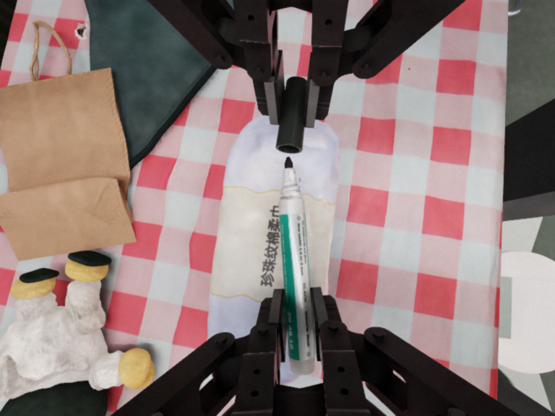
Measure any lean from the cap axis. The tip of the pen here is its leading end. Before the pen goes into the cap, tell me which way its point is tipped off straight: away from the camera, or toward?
Toward

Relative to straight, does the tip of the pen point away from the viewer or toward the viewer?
toward

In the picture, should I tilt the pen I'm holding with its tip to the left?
No

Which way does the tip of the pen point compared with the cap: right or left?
Left

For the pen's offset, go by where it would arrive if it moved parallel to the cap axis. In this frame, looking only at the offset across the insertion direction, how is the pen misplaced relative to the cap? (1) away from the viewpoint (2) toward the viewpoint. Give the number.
1

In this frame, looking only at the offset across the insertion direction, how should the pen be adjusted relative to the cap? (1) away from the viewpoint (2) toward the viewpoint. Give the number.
2
